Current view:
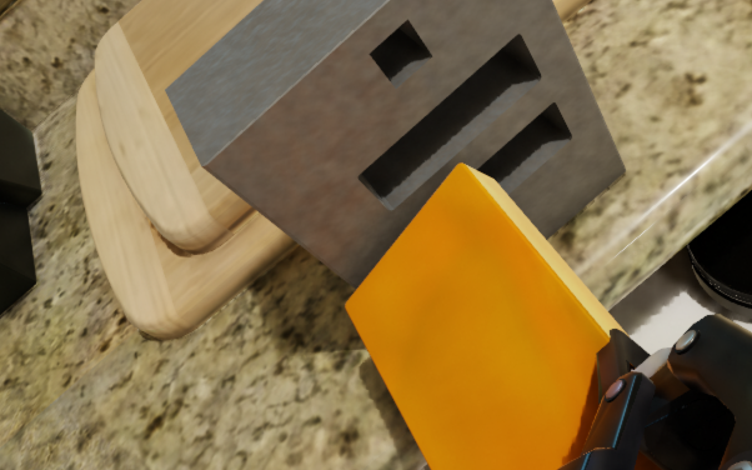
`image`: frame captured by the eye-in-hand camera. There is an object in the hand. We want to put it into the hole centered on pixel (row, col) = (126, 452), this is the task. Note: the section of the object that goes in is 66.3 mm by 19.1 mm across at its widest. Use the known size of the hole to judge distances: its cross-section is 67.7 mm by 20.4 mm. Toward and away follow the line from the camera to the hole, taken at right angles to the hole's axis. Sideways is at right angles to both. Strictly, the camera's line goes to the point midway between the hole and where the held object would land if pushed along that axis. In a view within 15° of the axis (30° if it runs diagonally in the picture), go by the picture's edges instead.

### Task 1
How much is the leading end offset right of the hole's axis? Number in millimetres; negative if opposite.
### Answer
-34.4
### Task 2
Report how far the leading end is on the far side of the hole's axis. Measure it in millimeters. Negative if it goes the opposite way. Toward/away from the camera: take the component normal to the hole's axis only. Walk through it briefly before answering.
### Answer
Leading end at [416, 241], hole at [452, 126]
Gap along the axis ≈ 7.5 mm
Pushed straight in, it lands at [407, 229]
Its miss has a component of 45.1 px farther from the camera
Scale that way ≈ 2.23 px/mm
Offset = 45.1 / 2.23 = 20.2 mm
Answer: 20.2
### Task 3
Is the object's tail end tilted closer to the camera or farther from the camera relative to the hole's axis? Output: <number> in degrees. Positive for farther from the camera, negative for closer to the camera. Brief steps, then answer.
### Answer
If it were straight, the object would be seen about 45° from end-on
It's seen about 52° from end-on
Its tail end leans 52 - 45 = 7° farther from the camera, so its leading end points closer to the camera
Answer: 7
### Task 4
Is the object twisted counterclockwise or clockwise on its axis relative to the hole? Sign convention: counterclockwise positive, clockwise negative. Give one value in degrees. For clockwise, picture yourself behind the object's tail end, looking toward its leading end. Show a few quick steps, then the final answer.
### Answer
Across its leading end, its midline runs from [361, 307] to [477, 168]
Matched to the hole, that would run from [343, 300] to [491, 181]
So it's rolled about 18° counterclockwise
Answer: 18
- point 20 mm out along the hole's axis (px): [483, 155]
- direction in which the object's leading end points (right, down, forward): [-0.49, -0.68, 0.55]
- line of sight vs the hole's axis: 40°
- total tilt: 8°
